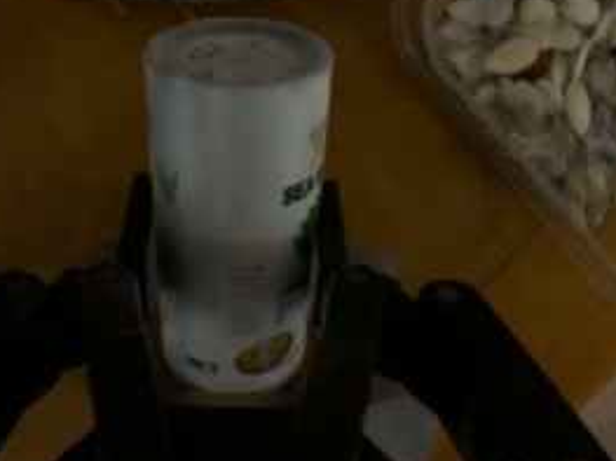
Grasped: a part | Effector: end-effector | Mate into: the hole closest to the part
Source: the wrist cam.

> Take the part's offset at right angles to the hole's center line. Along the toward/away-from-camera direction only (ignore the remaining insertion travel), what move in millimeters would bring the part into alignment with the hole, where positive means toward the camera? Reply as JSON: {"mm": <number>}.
{"mm": -5.2}
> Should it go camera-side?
No.
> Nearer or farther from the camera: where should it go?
farther
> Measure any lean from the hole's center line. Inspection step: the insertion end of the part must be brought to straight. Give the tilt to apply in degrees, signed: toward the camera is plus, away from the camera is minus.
4°
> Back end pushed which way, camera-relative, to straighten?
Away from the camera.
